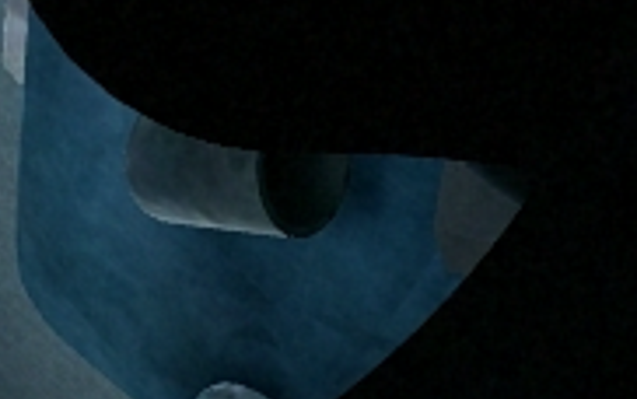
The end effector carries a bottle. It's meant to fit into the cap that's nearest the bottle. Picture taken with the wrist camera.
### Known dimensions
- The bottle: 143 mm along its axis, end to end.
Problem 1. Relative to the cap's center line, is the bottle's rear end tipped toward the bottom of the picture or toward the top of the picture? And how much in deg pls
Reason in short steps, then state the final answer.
Leading end at [468, 198]
10 mm back along its center line: [529, 212]
If it were straight, that would be at [530, 203]
The difference has a component of 9.0 px toward the bottom of the picture
At about 7.05 px/mm, that's 9.0 / 7.05 = 1.3 mm
Its rear end leans asin(1.3 / 10) = 7° that way, so its leading end points toward the top of the picture
Answer: down, 7°

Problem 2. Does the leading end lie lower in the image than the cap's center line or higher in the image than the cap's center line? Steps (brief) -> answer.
Leading end at [468, 198], cap at [309, 158]
Gap along the axis ≈ 32.0 mm
Pushed straight in, it lands at [305, 185]
Its miss has a component of 27.3 px toward the bottom of the picture
Scale that way ≈ 5.77 px/mm
Offset = 27.3 / 5.77 = 4.7 mm
Answer: lower
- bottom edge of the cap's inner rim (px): [302, 228]
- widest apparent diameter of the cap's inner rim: 136 px
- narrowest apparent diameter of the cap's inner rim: 83 px
